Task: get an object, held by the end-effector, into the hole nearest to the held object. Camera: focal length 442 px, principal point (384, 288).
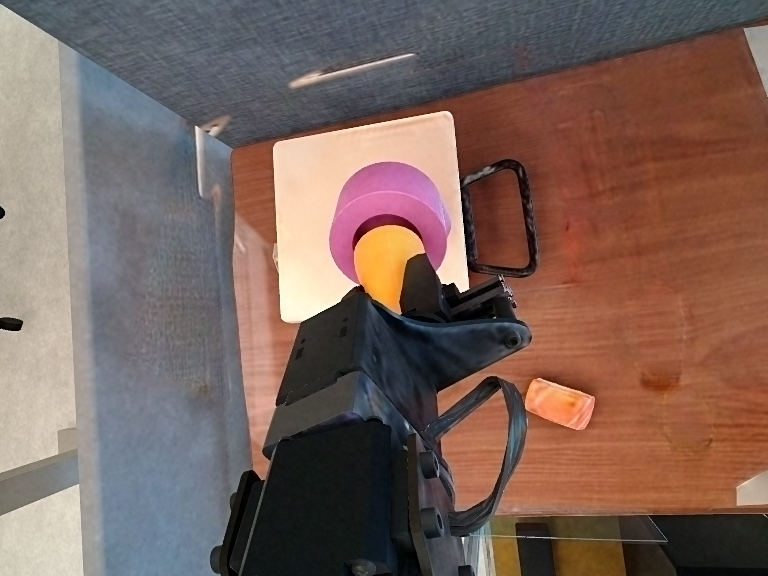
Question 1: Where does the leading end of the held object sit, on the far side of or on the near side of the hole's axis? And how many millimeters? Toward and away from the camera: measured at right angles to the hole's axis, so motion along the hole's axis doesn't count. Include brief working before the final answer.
Leading end at (389, 252), hole at (387, 246)
Gap along the axis ≈ 6.3 mm
Pushed straight in, it lands at (389, 246)
Its miss has a component of 0.1 px to the far side
Scale that way ≈ 1.6 px/mm
Offset = 0.1 / 1.6 = 0.1 mm
Final answer: 0.1 mm to the far side
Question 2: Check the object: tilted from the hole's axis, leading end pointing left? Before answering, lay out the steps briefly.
Leading end at (389, 252)
30 mm back along its center line: (396, 293)
If it were straight, that would be at (387, 287)
The difference has a component of 9.1 px right
At about 2.13 px/mm, that's 9.1 / 2.13 = 4.3 mm
Its tail end leans asin(4.3 / 30) = 8° that way, so its leading end points left
Final answer: yes
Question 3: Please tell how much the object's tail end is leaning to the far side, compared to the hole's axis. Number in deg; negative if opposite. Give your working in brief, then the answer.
Leading end at (389, 252)
30 mm back along its center line: (396, 293)
If it were straight, that would be at (387, 287)
The difference has a component of 6.1 px to the far side
At about 1.69 px/mm, that's 6.1 / 1.69 = 3.6 mm
Its tail end leans asin(3.6 / 30) = 7° that way, so its leading end points to the near side
Final answer: +7
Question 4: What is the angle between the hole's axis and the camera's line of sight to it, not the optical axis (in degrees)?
32
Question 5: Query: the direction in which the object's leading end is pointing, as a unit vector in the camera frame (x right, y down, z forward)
[-0.11, -0.70, 0.71]
